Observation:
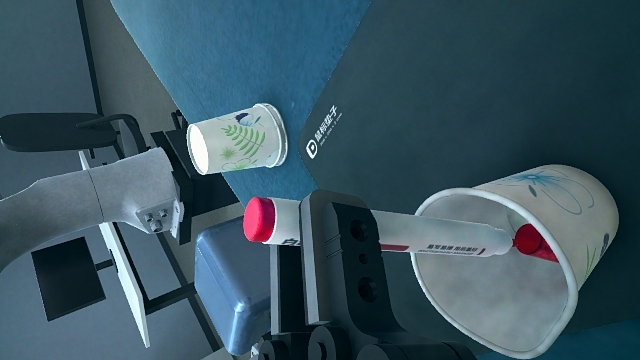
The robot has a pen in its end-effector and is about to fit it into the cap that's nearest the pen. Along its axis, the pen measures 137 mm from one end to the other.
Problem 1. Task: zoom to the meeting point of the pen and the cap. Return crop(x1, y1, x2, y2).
crop(450, 190, 580, 320)
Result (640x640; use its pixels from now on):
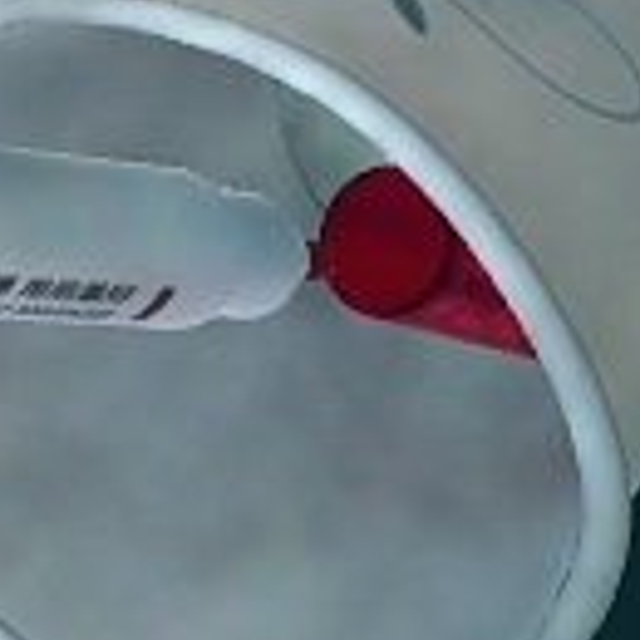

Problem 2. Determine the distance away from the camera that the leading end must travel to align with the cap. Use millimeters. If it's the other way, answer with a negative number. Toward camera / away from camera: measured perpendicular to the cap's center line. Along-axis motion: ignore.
0

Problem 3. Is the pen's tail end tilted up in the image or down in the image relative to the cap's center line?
down

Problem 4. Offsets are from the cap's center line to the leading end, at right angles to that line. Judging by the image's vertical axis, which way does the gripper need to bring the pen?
Up

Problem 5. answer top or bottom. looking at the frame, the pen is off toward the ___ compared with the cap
bottom

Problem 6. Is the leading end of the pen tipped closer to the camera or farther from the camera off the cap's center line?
farther

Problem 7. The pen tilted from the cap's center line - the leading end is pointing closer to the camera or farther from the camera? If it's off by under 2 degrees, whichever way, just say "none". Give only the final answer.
farther

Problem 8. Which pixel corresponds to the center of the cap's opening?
[383, 240]

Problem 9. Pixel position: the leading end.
[320, 261]

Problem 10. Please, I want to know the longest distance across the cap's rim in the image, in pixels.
136

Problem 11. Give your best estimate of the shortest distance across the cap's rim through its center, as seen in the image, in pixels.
120

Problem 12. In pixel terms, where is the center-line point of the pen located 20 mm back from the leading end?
[198, 250]

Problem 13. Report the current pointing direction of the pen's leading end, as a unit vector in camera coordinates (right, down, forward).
[0.84, 0.14, 0.52]

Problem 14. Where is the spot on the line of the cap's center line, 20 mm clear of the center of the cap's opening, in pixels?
[233, 200]

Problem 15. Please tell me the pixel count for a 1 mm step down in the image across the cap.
10.0

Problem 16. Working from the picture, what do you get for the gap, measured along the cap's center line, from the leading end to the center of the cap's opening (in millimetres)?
7

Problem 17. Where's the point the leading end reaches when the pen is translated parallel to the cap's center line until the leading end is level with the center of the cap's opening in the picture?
[374, 275]

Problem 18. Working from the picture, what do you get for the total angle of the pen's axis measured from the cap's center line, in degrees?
13
